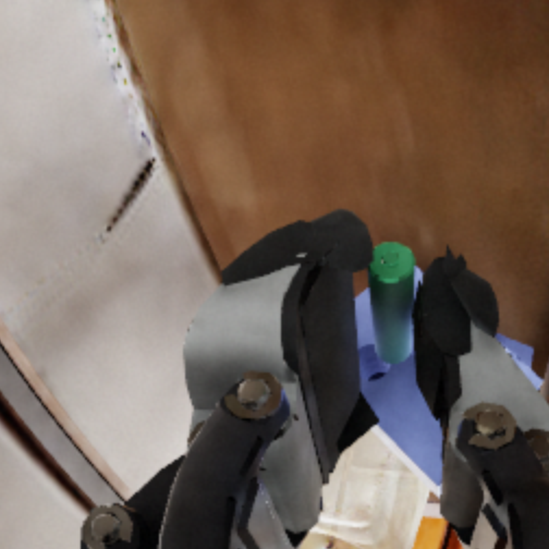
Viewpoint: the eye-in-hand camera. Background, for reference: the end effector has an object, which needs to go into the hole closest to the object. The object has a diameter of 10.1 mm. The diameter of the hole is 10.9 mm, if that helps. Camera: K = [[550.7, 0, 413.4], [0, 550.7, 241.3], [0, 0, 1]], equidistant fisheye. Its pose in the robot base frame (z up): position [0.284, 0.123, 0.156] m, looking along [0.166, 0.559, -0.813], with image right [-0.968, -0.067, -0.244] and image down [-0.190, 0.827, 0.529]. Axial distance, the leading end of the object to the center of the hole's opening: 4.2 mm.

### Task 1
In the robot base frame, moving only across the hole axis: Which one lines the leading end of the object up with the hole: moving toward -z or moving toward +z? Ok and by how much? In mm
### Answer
4 mm +z

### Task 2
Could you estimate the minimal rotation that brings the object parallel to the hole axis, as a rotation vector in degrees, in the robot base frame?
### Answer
[-5, 1, 2]
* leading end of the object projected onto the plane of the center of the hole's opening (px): [394, 352]
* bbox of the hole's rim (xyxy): [352, 344, 390, 380]

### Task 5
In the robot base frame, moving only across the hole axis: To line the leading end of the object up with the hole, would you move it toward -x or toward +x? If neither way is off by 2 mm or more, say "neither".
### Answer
+x
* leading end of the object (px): [393, 347]

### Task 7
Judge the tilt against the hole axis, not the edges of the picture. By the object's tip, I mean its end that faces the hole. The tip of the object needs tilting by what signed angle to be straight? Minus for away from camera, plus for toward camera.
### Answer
-2.9°

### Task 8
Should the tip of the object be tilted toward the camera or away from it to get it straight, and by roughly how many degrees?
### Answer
Away from the camera, 2.9°
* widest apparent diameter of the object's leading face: 37 px
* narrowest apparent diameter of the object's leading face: 33 px
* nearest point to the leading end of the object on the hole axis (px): [369, 357]
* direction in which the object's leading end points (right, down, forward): [-0.02, 0.58, 0.82]
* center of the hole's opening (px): [371, 362]

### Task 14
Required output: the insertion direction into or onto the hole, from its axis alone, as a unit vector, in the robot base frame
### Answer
[0.00, 0.90, -0.43]
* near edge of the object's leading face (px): [398, 364]
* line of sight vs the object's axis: 24.2°
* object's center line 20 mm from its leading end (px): [392, 314]

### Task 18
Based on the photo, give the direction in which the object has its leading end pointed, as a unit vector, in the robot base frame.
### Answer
[0.05, 0.93, -0.35]
